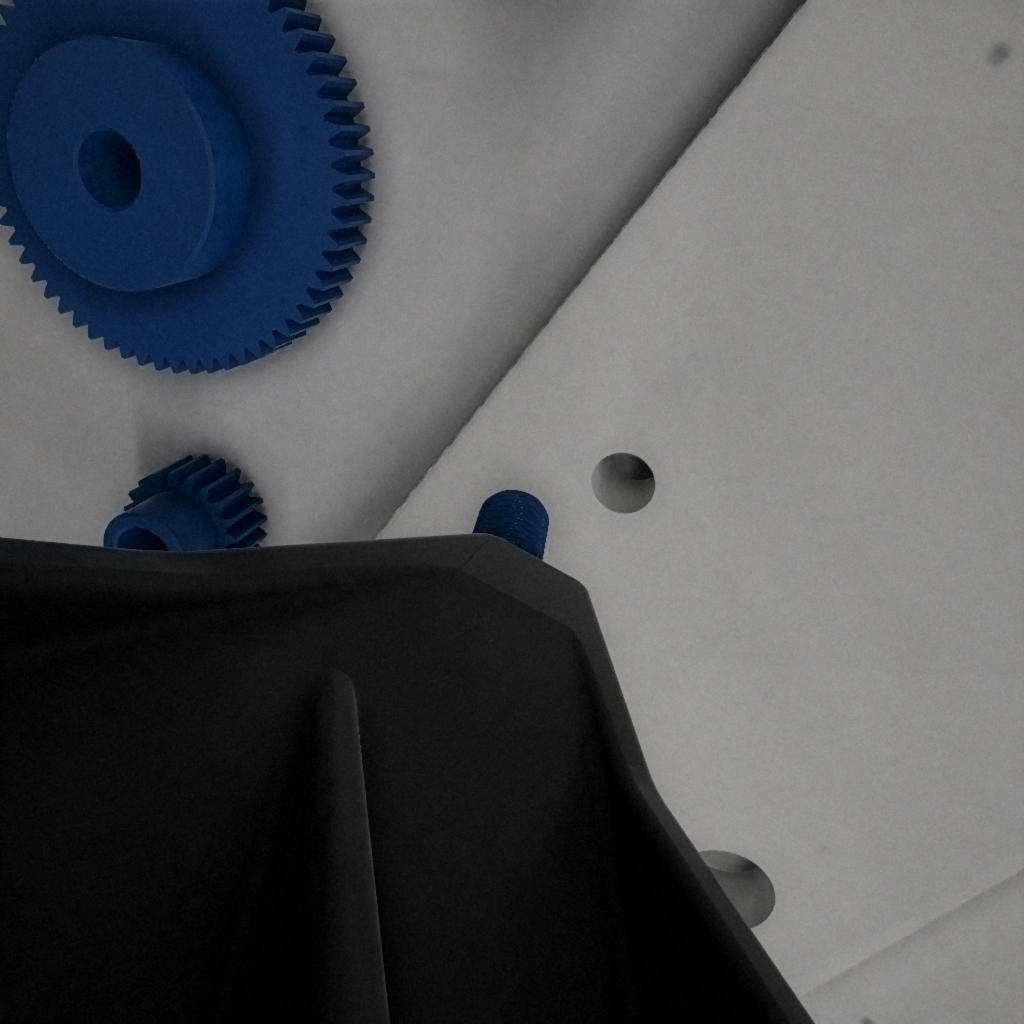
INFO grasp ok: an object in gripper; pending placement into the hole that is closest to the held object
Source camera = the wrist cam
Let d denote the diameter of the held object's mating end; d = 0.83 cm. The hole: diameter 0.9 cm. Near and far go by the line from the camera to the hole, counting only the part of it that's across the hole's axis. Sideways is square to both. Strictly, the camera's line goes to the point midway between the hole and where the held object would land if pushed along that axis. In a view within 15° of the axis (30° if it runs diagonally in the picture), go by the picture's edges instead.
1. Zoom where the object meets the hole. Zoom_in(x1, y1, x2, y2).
zoom_in(370, 320, 680, 630)
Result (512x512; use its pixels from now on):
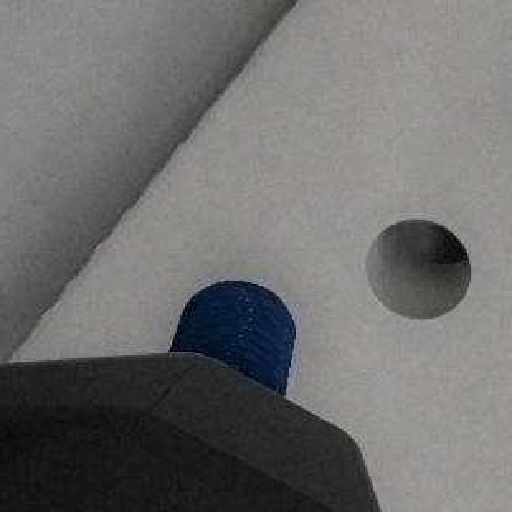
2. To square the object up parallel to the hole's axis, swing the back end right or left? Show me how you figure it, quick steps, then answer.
Leading end at (237, 329)
10 mm back along its center line: (218, 403)
If it were straight, that would be at (195, 387)
The difference has a component of 28.2 px right
At about 15.45 px/mm, that's 28.2 / 15.45 = 1.8 mm
Its back end leans asin(1.8 / 10) = 10° that way, so its leading end points left
Answer: Left
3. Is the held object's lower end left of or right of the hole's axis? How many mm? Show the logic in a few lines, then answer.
Leading end at (237, 329), hole at (417, 270)
Gap along the axis ≈ 26.9 mm
Pushed straight in, it lands at (323, 213)
Its miss has a component of 110.0 px left
Scale that way ≈ 11.6 px/mm
Offset = 110.0 / 11.6 = 9.5 mm
Answer: Left, 9.5 mm
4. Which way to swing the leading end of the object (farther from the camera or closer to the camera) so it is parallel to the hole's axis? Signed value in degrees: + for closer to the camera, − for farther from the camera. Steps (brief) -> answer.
Leading end at (237, 329)
10 mm back along its center line: (218, 403)
If it were straight, that would be at (195, 387)
The difference has a component of 3.2 px farther from the camera
At about 13.37 px/mm, that's 3.2 / 13.37 = 0.2 mm
Its back end leans asin(0.2 / 10) = 1° that way, so its leading end points closer to the camera
Answer: -1
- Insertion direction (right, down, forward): [0.28, -0.37, 0.89]
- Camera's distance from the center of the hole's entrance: 13.0 cm
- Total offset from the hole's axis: 9.5 mm
